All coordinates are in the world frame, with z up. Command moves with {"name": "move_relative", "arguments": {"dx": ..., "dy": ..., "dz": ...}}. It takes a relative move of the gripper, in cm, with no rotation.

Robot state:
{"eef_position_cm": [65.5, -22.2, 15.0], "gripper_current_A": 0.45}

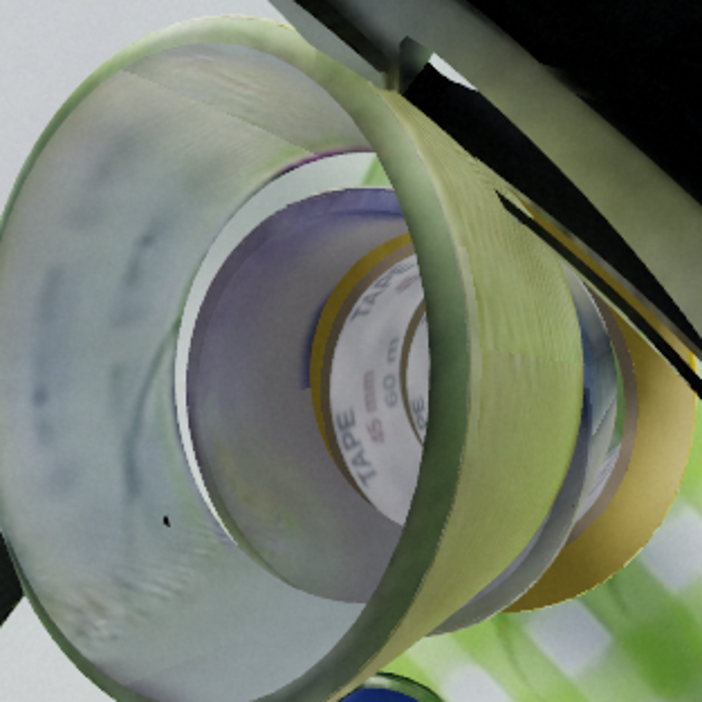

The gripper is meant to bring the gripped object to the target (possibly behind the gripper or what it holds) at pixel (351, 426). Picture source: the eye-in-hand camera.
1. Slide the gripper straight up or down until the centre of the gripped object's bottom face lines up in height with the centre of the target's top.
{"name": "move_relative", "arguments": {"dx": 0.0, "dy": 0.0, "dz": -0.7}}
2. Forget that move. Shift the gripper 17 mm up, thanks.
{"name": "move_relative", "arguments": {"dx": 0.0, "dy": 0.0, "dz": 1.7}}
